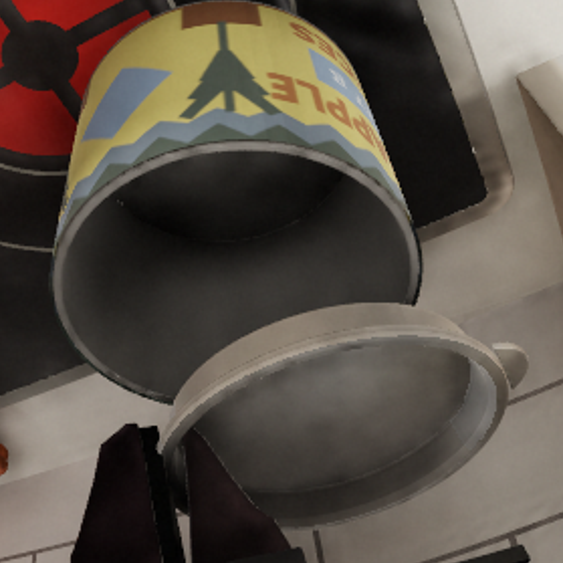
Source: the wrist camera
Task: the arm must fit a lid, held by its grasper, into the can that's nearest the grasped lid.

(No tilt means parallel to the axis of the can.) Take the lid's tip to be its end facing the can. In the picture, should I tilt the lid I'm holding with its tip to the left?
No
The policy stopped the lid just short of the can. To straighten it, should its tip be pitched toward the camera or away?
Its tip should be pitched away from the camera.
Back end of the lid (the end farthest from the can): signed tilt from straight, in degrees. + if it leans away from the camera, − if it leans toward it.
4°
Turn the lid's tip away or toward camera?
away
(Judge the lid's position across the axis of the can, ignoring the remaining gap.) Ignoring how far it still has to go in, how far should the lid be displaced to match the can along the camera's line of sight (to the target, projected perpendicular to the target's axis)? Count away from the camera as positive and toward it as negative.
-24.8 mm
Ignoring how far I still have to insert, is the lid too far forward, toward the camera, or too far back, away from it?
It's too far back.
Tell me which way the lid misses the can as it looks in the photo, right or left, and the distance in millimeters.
Right, 12.4 millimeters
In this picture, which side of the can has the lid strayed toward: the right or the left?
It has strayed toward the right.
